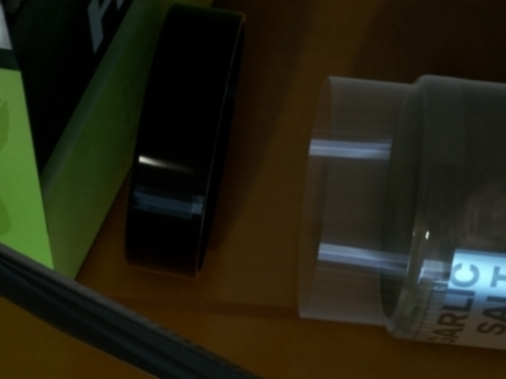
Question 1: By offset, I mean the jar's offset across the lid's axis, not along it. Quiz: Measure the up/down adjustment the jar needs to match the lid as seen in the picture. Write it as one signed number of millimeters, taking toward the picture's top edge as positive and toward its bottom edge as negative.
+5.3 mm
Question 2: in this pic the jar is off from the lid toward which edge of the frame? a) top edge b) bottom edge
b
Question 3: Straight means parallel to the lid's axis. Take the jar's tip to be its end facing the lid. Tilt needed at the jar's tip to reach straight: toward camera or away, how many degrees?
Away, 4.6°
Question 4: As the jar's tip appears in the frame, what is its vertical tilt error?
Tip tilted down
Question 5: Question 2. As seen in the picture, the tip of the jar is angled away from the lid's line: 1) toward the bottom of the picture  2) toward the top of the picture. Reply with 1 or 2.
1
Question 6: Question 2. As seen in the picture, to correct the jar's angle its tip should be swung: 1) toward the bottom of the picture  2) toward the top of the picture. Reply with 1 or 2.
2
